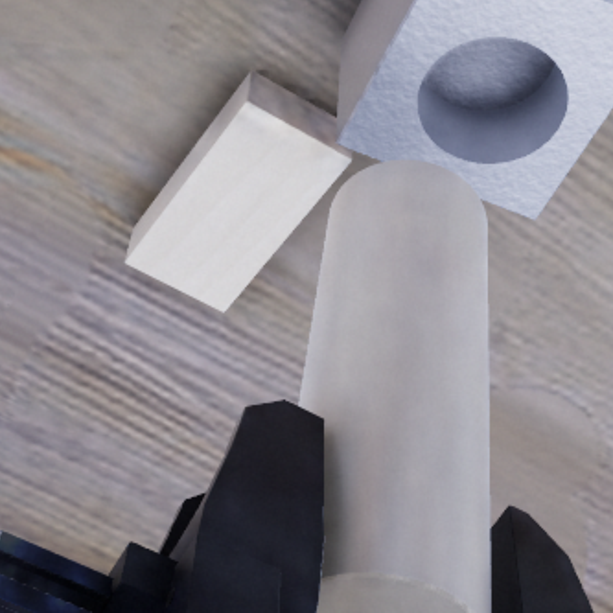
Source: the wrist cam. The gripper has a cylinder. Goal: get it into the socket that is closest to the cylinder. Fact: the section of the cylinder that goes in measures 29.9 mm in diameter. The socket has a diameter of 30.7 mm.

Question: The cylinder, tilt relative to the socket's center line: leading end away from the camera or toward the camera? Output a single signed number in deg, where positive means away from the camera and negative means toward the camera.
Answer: 1.4

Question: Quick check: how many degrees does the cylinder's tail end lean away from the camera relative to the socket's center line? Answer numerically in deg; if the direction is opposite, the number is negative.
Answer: -1.4

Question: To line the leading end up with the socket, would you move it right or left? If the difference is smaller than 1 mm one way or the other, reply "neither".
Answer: Right

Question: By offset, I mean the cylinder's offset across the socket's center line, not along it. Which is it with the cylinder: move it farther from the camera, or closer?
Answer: Move it closer to the camera, 6 mm.

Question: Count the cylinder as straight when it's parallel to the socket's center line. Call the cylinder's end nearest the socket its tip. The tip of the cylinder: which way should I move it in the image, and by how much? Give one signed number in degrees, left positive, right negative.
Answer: 3.5°

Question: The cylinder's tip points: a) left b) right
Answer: b

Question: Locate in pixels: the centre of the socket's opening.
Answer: (492, 102)

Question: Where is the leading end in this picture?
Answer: (407, 224)

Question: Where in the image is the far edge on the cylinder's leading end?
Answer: (413, 285)

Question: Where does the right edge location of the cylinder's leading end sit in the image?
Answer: (487, 222)

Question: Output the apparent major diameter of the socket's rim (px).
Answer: 151 px

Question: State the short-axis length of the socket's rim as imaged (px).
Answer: 125 px

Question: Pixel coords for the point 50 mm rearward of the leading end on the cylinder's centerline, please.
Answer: (391, 419)

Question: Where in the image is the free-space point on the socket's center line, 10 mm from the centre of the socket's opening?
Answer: (496, 130)

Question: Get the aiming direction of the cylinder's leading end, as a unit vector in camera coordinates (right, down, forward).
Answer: [0.07, -0.57, 0.82]

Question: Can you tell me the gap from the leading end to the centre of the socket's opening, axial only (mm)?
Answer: 30 mm

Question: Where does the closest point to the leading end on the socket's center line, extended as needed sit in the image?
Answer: (503, 191)

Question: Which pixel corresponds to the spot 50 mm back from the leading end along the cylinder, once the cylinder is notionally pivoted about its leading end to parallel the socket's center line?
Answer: (412, 423)

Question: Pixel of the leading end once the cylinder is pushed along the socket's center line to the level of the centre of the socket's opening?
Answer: (405, 134)

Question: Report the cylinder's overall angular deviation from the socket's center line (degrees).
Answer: 3.8 degrees
